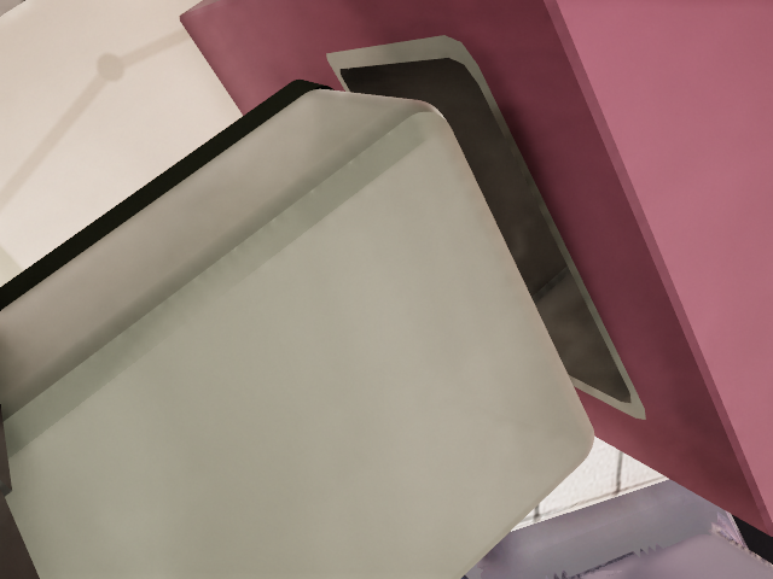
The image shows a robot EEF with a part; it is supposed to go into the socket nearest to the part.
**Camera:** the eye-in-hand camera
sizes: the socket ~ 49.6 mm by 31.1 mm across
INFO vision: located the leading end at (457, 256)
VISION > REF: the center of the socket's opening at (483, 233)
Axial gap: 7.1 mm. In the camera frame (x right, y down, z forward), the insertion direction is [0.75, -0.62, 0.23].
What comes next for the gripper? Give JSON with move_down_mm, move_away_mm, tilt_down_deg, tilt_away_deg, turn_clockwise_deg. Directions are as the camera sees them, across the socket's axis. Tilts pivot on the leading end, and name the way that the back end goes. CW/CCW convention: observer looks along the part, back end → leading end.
{"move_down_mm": 0.0, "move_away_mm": 7.1, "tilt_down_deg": 1, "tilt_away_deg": -1, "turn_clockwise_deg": -5}
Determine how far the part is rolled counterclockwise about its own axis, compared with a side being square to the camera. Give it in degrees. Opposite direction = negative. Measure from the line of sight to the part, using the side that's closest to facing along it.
-34
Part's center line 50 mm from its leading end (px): (95, 554)
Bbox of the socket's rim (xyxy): [335, 56, 638, 409]
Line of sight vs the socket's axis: 68 deg
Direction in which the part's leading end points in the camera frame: [0.76, -0.62, 0.22]
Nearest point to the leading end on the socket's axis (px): (442, 268)
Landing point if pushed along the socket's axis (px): (500, 219)
